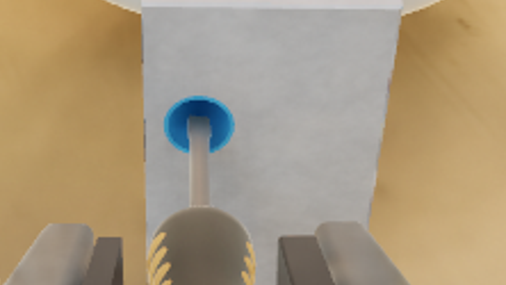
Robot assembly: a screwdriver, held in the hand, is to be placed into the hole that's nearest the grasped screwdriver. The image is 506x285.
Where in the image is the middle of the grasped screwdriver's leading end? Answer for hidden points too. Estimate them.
(199, 118)
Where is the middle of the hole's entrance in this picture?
(198, 126)
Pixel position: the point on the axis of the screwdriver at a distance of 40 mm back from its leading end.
(201, 244)
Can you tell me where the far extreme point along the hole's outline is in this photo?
(198, 151)
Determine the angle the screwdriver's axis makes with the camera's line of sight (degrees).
23°
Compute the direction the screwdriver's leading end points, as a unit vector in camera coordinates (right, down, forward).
[0.01, -0.53, 0.85]
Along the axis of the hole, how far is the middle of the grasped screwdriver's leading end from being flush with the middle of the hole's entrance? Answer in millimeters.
1 mm
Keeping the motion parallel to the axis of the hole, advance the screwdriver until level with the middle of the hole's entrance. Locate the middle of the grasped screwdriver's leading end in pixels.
(199, 115)
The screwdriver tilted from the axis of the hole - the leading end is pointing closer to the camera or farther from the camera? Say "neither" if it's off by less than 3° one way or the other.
farther
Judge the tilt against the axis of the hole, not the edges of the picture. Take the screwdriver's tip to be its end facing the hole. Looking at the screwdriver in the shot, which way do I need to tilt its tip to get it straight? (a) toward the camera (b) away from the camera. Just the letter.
a
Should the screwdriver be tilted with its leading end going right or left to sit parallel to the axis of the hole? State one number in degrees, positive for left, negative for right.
-1
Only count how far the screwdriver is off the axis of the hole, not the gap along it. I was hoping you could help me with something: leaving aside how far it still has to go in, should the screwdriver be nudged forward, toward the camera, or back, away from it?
back
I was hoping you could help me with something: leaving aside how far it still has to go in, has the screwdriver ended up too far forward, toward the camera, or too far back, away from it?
forward
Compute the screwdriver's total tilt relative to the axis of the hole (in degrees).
12°
